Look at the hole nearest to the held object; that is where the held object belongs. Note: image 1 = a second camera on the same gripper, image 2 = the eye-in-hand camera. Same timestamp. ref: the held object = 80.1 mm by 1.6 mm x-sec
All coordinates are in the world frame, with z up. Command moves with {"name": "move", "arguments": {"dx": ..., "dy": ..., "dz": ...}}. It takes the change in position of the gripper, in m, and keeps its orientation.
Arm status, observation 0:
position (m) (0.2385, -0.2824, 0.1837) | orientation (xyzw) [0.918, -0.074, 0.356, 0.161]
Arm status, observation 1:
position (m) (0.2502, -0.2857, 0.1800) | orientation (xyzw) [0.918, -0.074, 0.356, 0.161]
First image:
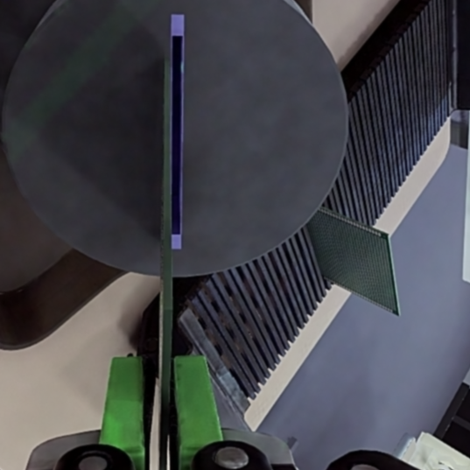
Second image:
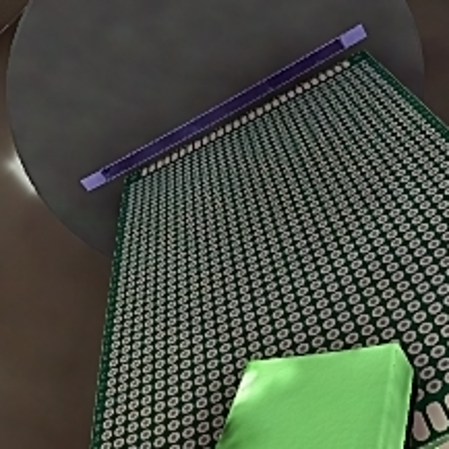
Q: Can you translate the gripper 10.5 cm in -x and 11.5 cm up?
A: {"name": "move", "arguments": {"dx": -0.1050, "dy": 0.0000, "dz": 0.1150}}
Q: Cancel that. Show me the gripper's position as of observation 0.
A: (0.2385, -0.2824, 0.1837)
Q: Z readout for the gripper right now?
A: 0.1800 m
